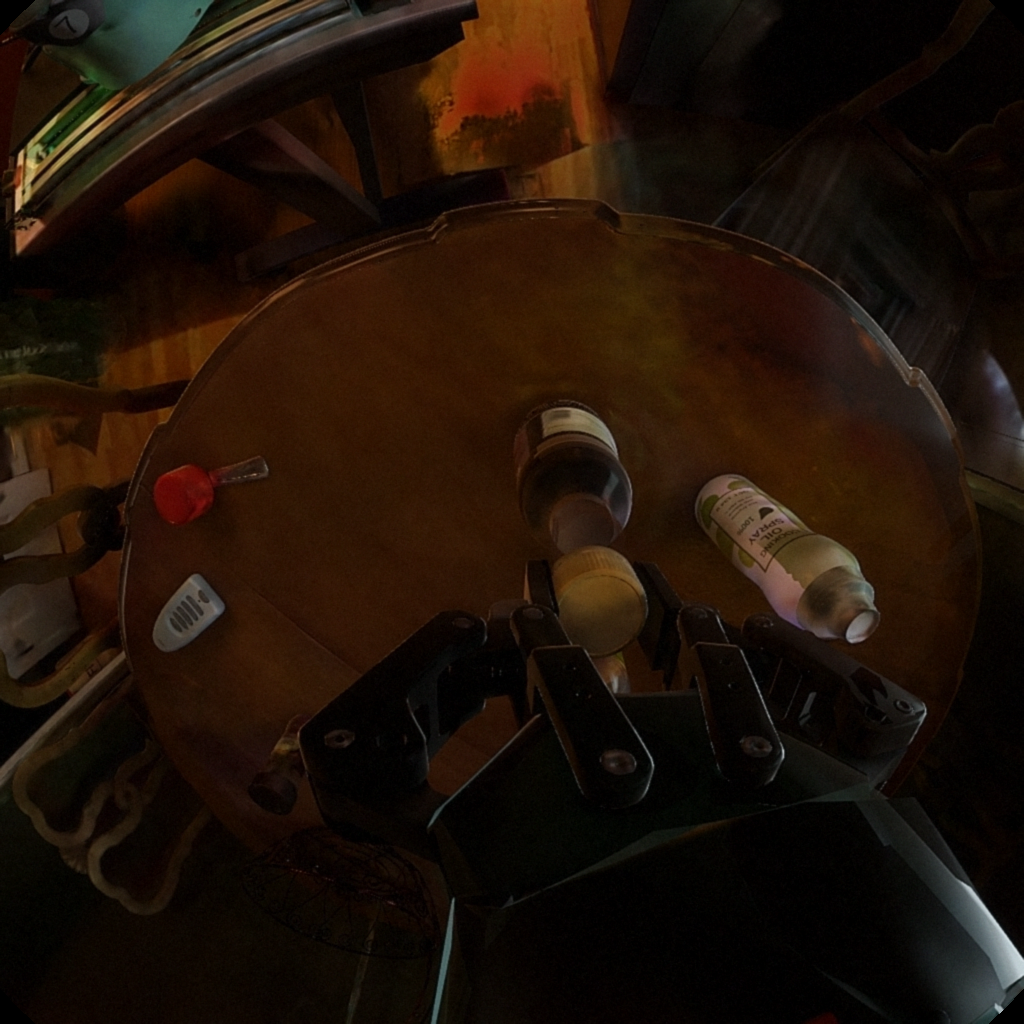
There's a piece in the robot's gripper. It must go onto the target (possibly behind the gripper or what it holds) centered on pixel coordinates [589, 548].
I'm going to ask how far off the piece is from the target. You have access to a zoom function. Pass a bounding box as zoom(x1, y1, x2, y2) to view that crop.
zoom(470, 460, 680, 670)
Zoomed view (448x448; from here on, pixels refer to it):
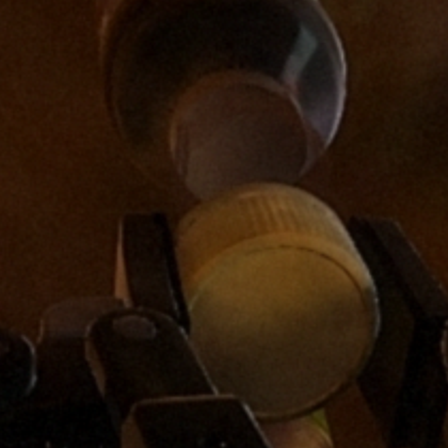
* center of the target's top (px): [254, 188]
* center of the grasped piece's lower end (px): [256, 279]
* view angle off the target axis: 24°
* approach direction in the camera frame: [0.05, -0.32, 0.95]
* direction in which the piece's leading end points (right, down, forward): [0.00, -0.27, 0.96]
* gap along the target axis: 12 mm
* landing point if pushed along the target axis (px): [249, 246]

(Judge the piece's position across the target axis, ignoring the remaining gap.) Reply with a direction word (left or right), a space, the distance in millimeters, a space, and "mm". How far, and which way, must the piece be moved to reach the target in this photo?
right 3 mm

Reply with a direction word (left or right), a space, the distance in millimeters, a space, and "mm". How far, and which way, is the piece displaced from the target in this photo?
left 3 mm

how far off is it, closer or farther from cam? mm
farther, 11 mm

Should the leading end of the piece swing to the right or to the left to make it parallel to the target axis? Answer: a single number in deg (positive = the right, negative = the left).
3

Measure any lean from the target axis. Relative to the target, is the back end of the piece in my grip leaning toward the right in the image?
Yes
